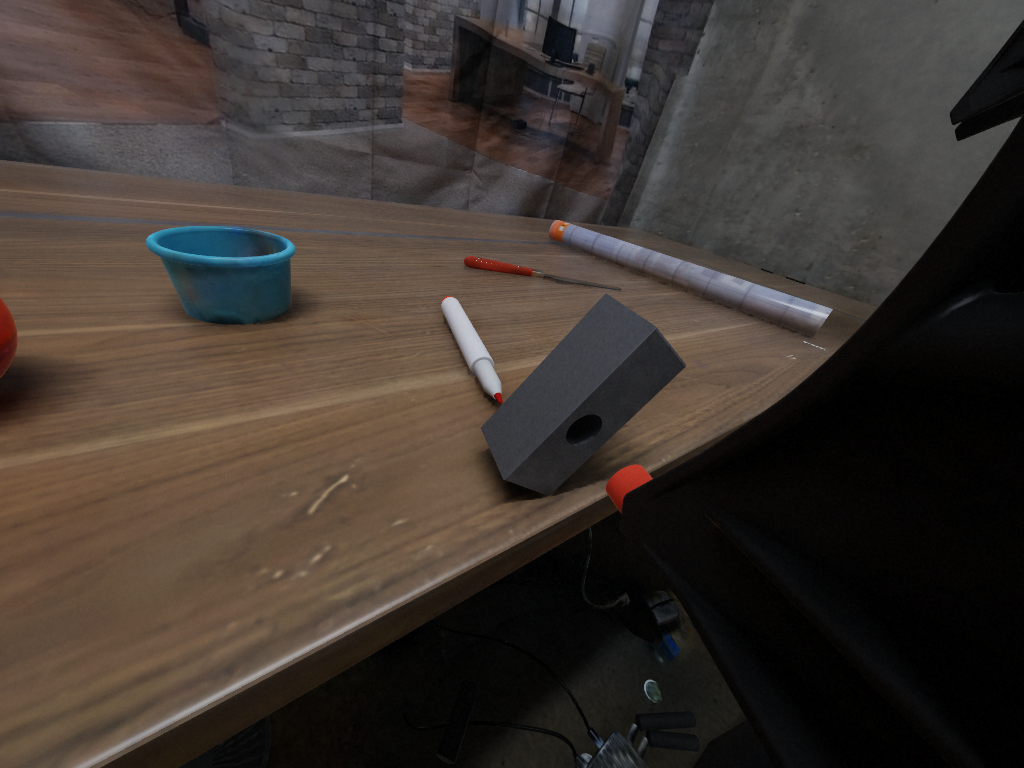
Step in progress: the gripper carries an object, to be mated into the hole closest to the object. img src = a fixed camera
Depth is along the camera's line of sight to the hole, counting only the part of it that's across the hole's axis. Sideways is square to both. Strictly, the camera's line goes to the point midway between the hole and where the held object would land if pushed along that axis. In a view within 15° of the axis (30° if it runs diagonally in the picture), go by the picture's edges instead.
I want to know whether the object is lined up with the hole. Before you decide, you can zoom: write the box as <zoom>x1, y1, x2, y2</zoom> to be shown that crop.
<zoom>530, 390, 670, 530</zoom>
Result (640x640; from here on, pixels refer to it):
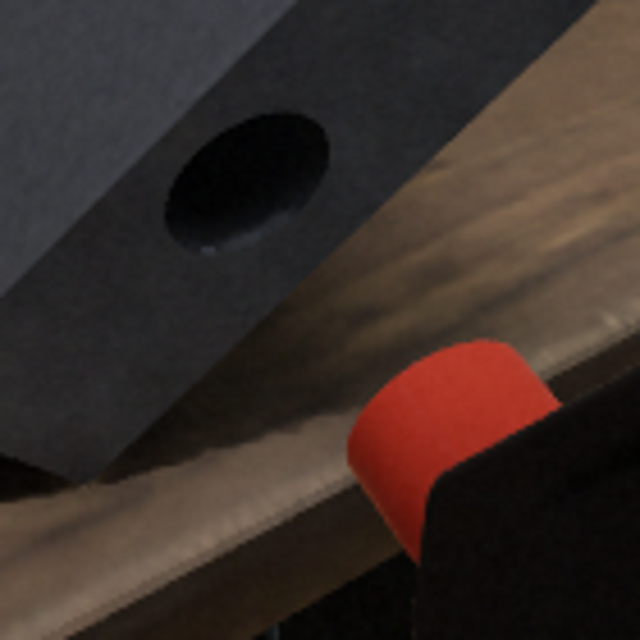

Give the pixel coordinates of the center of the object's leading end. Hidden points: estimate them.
(432, 410)

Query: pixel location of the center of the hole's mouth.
(248, 184)

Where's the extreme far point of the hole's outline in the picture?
(281, 227)

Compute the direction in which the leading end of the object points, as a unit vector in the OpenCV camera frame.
[-0.34, -0.57, 0.75]

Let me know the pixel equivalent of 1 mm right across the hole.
11.6

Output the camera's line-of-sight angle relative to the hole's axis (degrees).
54

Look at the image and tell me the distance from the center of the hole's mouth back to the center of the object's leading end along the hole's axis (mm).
26

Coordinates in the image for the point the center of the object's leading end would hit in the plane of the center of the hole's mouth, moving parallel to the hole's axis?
(251, 177)

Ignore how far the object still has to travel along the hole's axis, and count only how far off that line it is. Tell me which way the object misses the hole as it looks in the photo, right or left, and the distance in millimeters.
Right, 1 millimeter

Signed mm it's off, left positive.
-1 mm
